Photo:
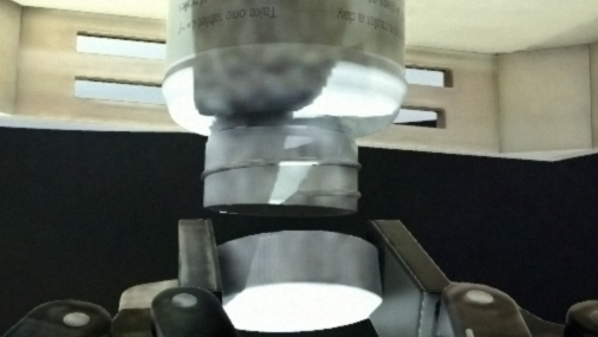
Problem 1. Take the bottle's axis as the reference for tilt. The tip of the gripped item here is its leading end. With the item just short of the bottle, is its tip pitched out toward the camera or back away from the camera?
Back away from the camera
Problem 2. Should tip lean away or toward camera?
toward
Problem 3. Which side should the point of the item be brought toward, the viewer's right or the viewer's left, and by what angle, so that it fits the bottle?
The viewer's right, 5°
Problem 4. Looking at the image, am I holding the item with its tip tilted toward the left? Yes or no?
Yes
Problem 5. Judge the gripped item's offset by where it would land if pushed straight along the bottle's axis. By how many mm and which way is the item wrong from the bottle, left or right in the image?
2.3 mm right
